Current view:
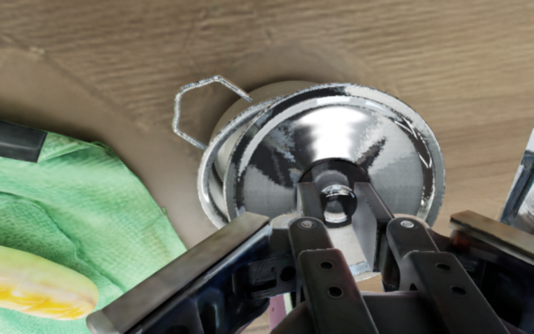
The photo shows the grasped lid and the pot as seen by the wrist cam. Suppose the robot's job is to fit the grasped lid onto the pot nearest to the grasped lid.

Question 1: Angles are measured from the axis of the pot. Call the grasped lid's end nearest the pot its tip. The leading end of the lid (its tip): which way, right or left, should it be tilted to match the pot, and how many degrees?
Left, 2°
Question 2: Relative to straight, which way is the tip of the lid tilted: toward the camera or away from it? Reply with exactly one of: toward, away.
away
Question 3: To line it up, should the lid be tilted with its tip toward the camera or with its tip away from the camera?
Tilt it 17° with its tip toward the camera.
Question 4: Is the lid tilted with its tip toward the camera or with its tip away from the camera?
It's tilted 17° with its tip away from the camera.
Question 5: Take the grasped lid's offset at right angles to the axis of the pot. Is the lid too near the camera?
Yes
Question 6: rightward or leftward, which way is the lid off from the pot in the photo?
rightward
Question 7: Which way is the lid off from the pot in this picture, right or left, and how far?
Right, 14.8 mm
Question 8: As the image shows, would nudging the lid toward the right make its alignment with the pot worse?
Yes
